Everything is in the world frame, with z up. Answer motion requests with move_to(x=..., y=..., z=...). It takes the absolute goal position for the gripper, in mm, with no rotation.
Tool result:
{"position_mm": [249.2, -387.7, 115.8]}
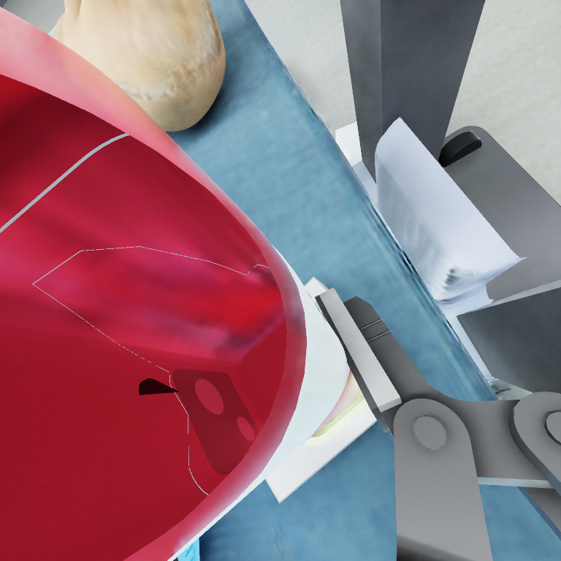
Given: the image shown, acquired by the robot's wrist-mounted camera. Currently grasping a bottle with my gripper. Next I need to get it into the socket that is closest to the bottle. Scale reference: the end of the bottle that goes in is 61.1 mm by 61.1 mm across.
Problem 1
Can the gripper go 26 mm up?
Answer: move_to(x=249.2, y=-387.7, z=141.8)
